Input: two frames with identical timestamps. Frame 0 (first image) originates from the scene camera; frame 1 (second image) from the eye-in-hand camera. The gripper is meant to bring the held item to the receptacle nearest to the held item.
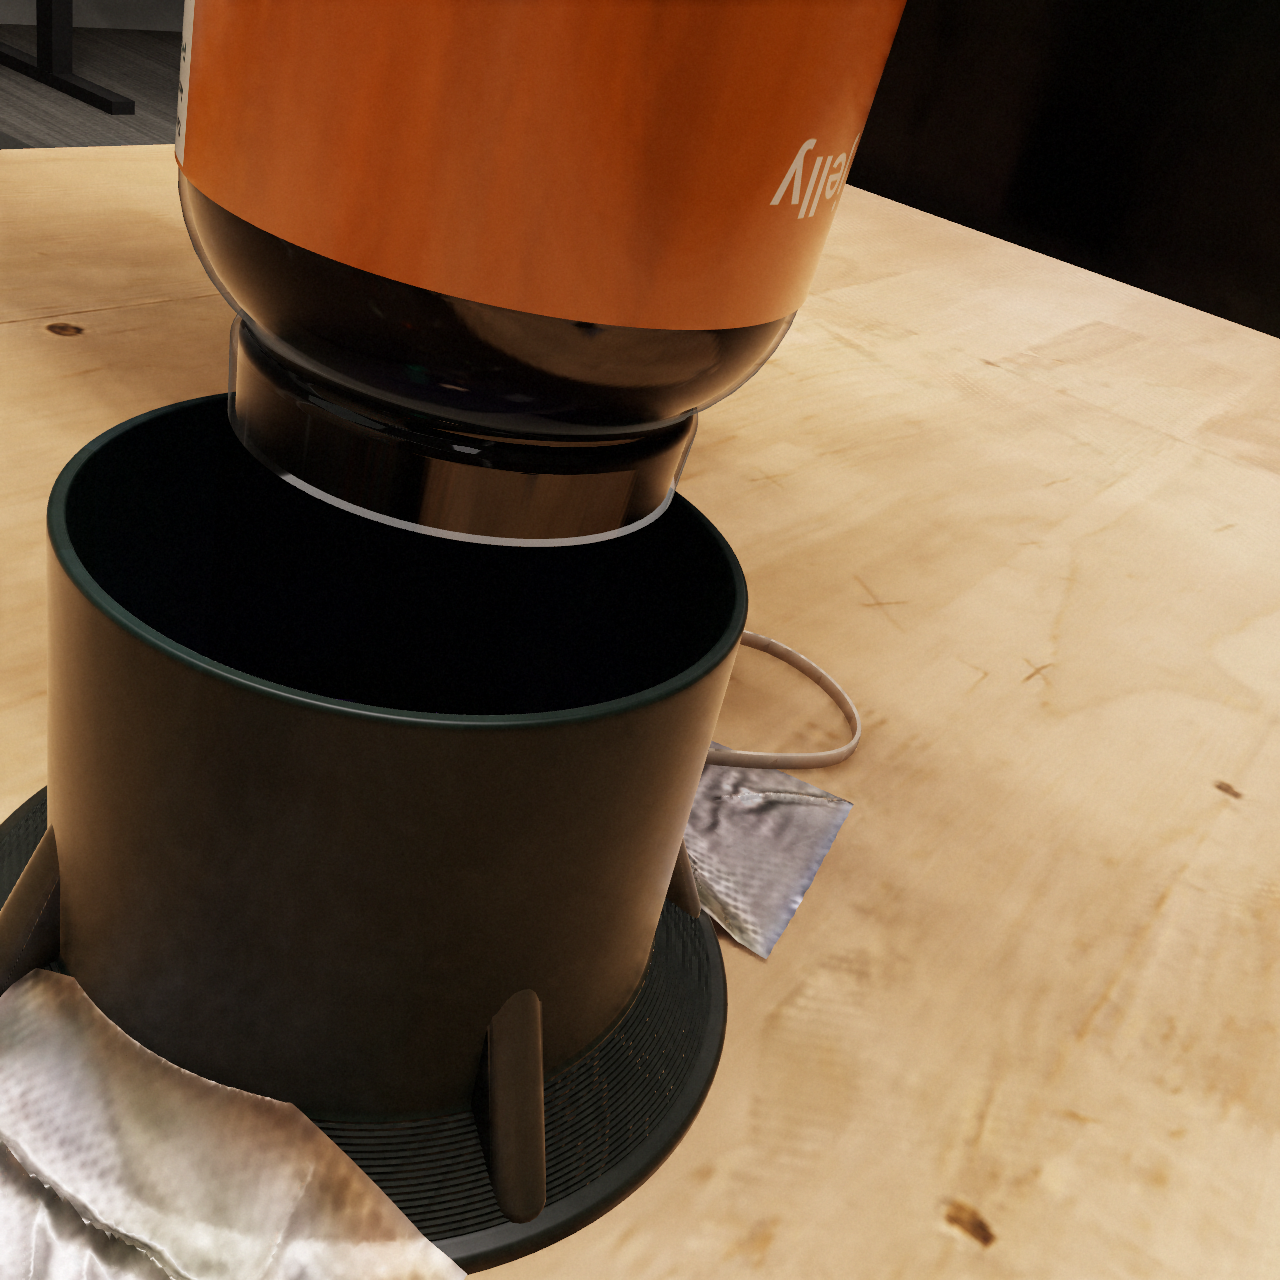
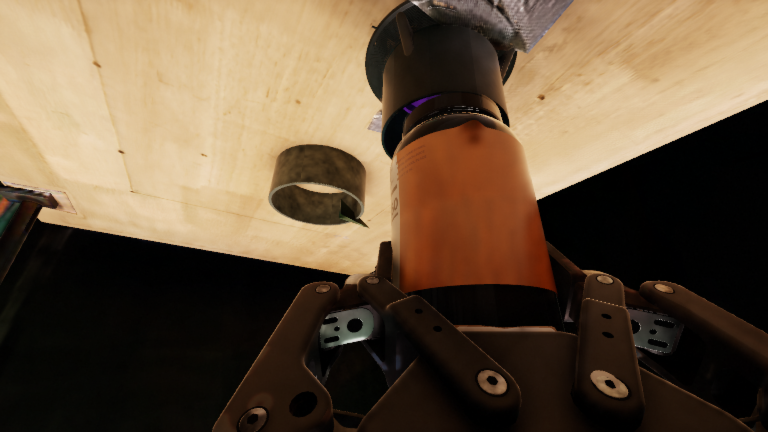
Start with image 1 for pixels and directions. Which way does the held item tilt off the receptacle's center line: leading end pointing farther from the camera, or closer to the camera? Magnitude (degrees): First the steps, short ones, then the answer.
If it were straight, the held item would be seen about 67° from end-on
It's seen about 67° from end-on
Its rear end leans 67 - 67 = 0°
So: 0°

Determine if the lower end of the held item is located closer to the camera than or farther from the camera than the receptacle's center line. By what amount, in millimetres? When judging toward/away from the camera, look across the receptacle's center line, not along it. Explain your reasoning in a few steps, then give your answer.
Image 1: leading end at (459, 436), receptacle at (419, 523)
Image 2: leading end at (449, 128), receptacle at (443, 140)
Let g be the gap along the axis, d the offset away from image 1's camera, and s the offset to the right in image 1
s ≈ 3.2 mm
In image 1 it looks 11.6 mm out along the axis: 0.89 g + 0.45 d - 0.01 s = 11.6
In image 2 it looks -6.4 mm out along the axis: 0.78 g - 0.62 d + 0.04 s = -6.4
Solving: g = 4.7 mm, d = 16.5 mm
So: farther, 16.5 mm

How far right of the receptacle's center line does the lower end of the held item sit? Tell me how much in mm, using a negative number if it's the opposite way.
3.2

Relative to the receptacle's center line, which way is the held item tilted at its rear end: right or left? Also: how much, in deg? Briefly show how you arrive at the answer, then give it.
Leading end at (459, 436)
30 mm back along its center line: (503, 198)
If it were straight, that would be at (497, 196)
The difference has a component of 5.6 px right
At about 8.83 px/mm, that's 5.6 / 8.83 = 0.6 mm
Its rear end leans asin(0.6 / 30) = 1° that way, so its leading end points left
So: right, 1°
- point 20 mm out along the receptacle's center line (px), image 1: (442, 361)
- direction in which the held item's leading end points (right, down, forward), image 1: [-0.23, 0.84, 0.50]
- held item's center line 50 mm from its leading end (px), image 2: (458, 204)
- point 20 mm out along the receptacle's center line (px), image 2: (445, 166)
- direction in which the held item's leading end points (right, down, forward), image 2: [0.01, -0.90, 0.43]
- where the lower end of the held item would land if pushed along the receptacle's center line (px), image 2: (449, 122)
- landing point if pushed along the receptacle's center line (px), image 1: (454, 469)

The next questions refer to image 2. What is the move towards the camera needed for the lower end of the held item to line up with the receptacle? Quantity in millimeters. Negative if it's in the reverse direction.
-16.1

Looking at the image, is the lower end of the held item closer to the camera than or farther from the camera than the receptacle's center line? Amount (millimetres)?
closer, 16.1 mm
